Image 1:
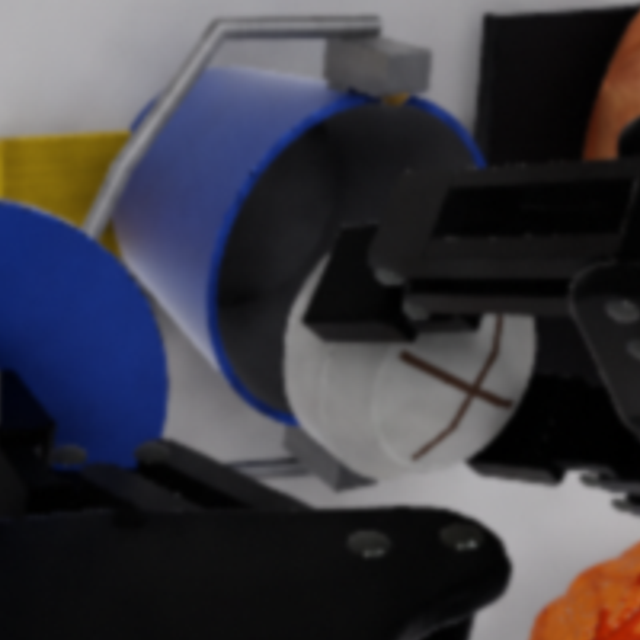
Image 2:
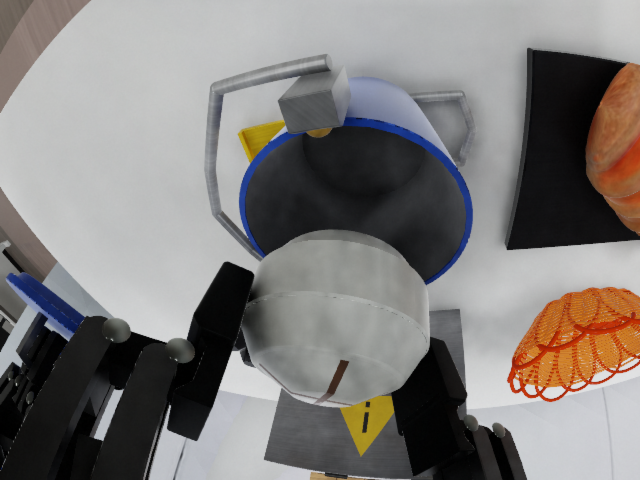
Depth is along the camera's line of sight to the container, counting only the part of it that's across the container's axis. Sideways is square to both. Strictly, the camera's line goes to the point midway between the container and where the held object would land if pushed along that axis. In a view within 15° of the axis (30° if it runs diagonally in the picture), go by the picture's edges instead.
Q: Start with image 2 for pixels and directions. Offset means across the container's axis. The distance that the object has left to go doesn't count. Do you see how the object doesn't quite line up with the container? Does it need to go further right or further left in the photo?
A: It needs to go further right.

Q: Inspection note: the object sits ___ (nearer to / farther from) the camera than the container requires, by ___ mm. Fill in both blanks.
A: Farther from, 7.7 mm

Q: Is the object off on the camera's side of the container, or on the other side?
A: the other side

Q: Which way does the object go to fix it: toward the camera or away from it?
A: Toward the camera, 7.7 mm.
